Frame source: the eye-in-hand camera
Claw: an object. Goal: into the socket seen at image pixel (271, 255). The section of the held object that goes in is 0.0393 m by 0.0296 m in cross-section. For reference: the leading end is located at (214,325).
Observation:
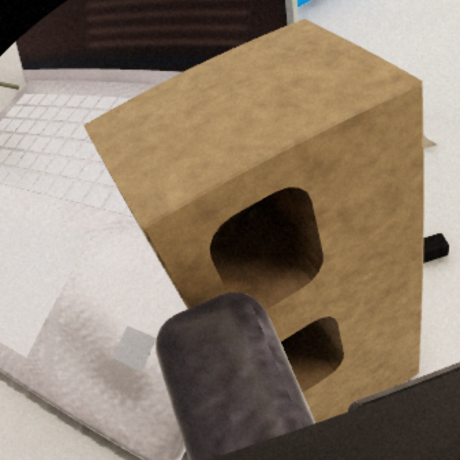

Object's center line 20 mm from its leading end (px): (237,390)
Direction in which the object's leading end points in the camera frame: [-0.37, -0.82, 0.44]
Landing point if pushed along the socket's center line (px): (206,314)

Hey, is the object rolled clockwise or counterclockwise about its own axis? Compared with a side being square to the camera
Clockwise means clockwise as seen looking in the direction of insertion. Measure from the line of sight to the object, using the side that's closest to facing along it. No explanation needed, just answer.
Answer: Counterclockwise

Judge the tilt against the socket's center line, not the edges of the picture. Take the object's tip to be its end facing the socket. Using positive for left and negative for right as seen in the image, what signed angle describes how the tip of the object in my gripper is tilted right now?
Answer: -12°

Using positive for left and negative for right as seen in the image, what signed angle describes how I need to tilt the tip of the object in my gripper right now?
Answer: 12°

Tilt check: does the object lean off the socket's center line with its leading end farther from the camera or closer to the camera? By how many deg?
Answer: 6 degrees closer

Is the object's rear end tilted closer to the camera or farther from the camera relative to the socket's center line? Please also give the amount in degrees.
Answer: 6 degrees farther

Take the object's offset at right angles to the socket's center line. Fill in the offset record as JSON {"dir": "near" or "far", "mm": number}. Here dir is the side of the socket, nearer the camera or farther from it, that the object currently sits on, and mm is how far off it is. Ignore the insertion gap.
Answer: {"dir": "far", "mm": 3.7}

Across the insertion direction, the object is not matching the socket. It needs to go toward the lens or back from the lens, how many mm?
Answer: Toward the lens, 3.7 mm.

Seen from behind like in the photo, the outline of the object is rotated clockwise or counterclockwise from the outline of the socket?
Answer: counterclockwise

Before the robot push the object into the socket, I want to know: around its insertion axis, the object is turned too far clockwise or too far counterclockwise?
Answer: Too far counterclockwise
